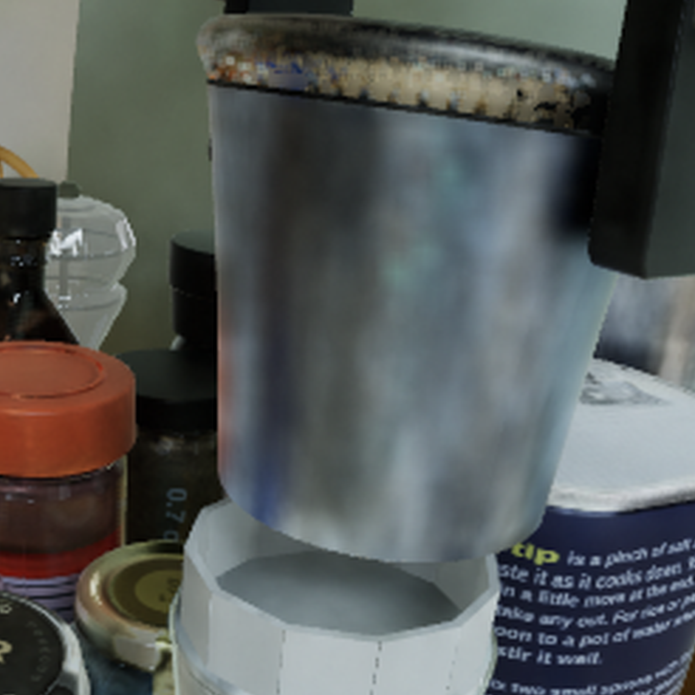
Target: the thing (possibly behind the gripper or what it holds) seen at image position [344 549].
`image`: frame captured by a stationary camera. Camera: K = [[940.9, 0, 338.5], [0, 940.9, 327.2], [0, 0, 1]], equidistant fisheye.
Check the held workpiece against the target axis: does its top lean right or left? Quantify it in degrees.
0 deg
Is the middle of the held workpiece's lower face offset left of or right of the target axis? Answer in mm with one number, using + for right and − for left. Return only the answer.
3.9
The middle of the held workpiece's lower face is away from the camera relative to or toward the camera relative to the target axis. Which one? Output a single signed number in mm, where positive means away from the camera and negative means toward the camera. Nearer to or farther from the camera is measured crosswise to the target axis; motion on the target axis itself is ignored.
11.3
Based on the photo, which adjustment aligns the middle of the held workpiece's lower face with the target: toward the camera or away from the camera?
toward
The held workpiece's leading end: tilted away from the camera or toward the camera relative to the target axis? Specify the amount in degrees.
toward, 1 deg
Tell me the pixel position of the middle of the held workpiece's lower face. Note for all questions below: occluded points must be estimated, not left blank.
(382, 482)
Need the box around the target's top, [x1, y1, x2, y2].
[187, 480, 499, 640]
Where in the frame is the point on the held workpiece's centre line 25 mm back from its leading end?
(406, 317)
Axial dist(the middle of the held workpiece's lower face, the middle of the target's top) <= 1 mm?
no
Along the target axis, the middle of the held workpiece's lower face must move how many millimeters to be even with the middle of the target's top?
5.8 mm
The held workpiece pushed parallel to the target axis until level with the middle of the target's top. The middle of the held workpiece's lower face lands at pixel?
(376, 516)
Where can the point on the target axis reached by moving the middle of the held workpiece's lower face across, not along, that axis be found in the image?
(349, 513)
